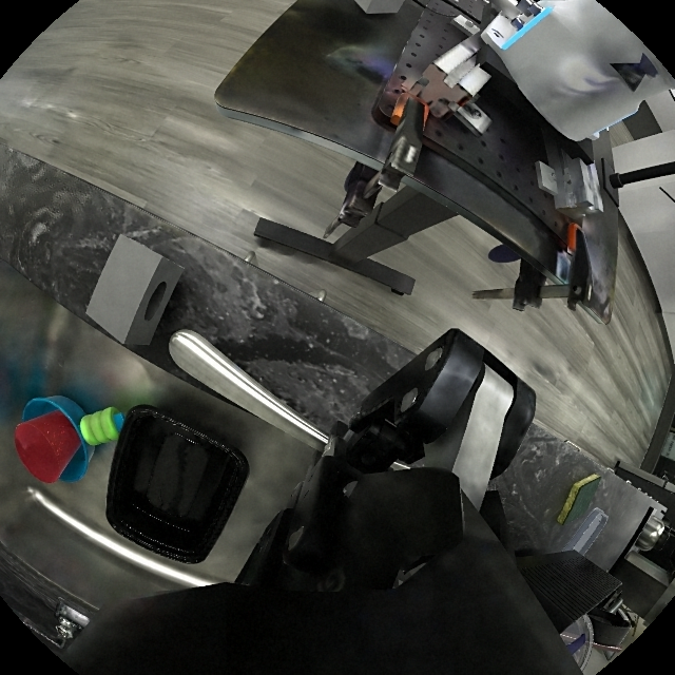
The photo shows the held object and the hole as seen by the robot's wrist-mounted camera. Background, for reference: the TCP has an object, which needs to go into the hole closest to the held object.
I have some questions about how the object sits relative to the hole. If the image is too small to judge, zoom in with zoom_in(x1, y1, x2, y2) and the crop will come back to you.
zoom_in(140, 240, 320, 420)
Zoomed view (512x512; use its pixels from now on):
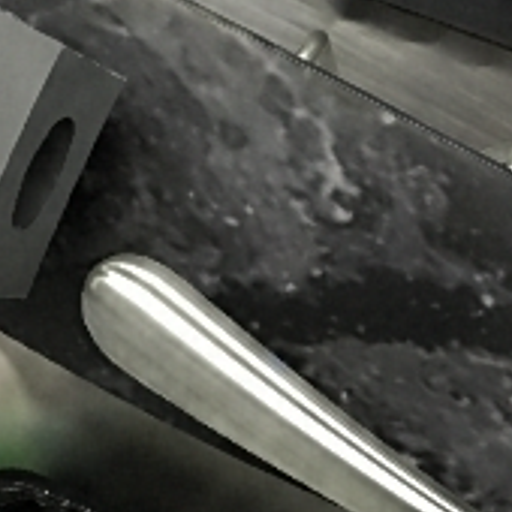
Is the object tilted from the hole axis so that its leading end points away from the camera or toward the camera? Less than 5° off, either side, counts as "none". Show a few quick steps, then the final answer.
If it were straight, the object would be seen about 60° from end-on
It's seen about 67° from end-on
Its rear end leans 67 - 60 = 7° away from the camera, so its leading end points toward the camera
Answer: toward
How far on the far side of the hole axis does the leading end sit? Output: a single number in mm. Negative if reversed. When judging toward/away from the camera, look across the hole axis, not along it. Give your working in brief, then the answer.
Leading end at x=89, y=275, hole at x=43, y=174
Gap along the axis ≈ 13.0 mm
Pushed straight in, it lands at x=41, y=244
Its miss has a component of 34.4 px away from the camera
Scale that way ≈ 3.0 px/mm
Offset = 34.4 / 3.0 = 11.5 mm
Answer: 11.5
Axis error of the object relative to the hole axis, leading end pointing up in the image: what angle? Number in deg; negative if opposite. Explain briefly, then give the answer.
Leading end at x=89, y=275
50 mm back along its center line: x=304, y=434
If it were straight, that would be at x=311, y=410
The difference has a component of 25.8 px down in the image
At about 5.76 px/mm, that's 25.8 / 5.76 = 4.5 mm
Its rear end leans asin(4.5 / 50) = 5° that way, so its leading end points up in the image
Answer: 5
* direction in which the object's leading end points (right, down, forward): [-0.83, -0.55, -0.06]
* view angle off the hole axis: 53°
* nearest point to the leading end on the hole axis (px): x=92, y=204
